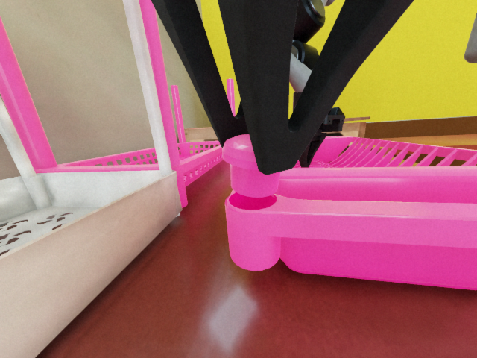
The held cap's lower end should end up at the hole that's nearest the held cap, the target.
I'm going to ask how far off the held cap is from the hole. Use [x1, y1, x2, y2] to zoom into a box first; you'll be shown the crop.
[200, 120, 310, 230]
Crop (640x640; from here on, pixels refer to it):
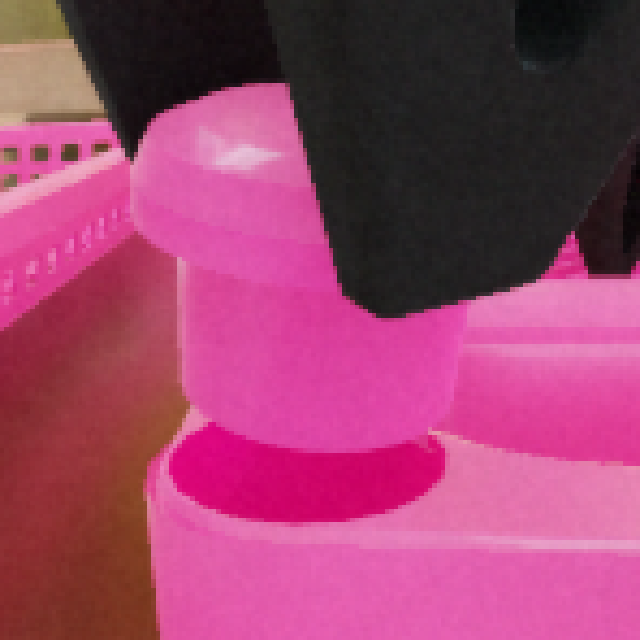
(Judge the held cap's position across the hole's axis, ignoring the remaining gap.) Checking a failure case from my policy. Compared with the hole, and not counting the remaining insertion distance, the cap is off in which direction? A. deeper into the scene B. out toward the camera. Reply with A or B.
B
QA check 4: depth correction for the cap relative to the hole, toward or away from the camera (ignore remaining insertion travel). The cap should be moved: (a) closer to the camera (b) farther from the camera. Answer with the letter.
b
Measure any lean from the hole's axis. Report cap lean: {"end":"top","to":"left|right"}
{"end":"top","to":"right"}
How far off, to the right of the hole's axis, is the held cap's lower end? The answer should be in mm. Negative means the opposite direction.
1.0
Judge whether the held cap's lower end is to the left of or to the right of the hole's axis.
right
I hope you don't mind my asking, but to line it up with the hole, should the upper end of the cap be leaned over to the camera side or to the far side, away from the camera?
Far side
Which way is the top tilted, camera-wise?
Toward the camera.
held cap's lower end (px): [315, 377]
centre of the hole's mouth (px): [305, 457]
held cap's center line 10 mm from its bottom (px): [324, 263]
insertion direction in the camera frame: [0.06, 0.95, 0.29]
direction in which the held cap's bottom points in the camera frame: [-0.03, 0.89, 0.45]
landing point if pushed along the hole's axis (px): [317, 466]
